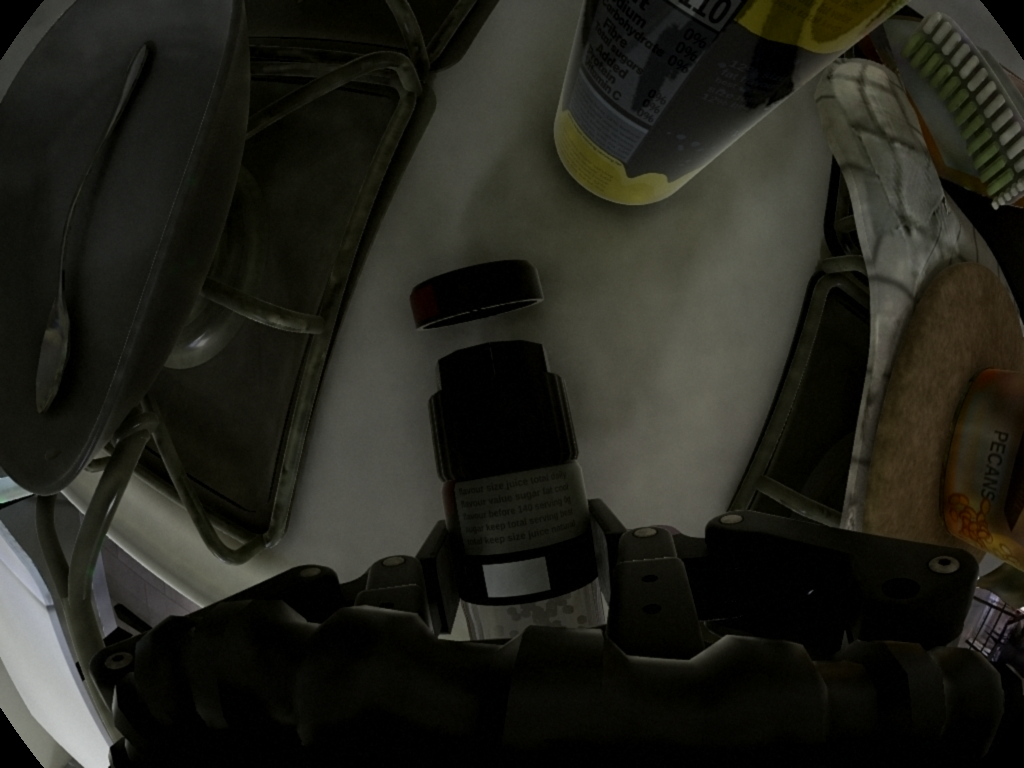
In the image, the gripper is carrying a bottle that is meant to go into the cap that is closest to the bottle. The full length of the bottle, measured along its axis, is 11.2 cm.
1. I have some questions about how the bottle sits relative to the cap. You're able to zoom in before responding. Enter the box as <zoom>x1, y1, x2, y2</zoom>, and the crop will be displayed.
<zoom>240, 200, 700, 660</zoom>
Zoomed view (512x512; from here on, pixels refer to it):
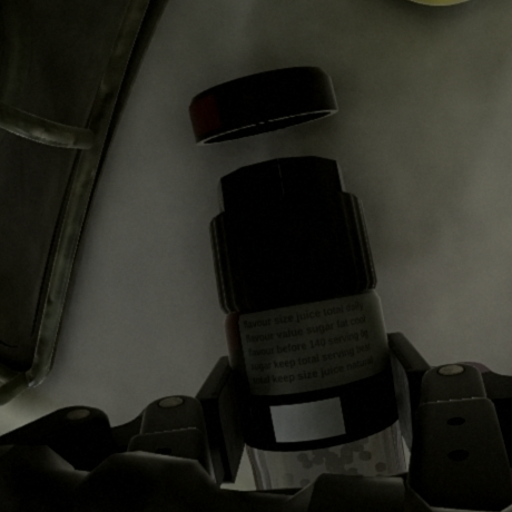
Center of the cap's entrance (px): [267, 127]
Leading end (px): [279, 178]
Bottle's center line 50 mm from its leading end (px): [309, 356]
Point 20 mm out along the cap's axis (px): [283, 196]
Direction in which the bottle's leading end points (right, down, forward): [-0.17, -0.96, 0.22]
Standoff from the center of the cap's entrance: 14.8 mm
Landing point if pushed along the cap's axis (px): [266, 127]
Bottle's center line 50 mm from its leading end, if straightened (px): [318, 340]
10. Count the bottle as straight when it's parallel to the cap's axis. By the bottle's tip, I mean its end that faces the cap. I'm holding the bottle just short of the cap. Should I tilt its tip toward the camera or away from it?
Toward the camera.
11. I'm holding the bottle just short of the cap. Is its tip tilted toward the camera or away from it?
Away from the camera.
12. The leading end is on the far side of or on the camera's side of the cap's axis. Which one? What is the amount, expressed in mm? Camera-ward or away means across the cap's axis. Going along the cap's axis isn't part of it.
Can't tell exactly from this view: probably between 14.0 mm to the camera's side and 4.0 mm to the far side. A closer look or another angle would help.
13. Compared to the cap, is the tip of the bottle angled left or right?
Right.
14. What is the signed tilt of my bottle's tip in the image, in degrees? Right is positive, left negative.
4°
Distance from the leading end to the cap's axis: 0.6 mm
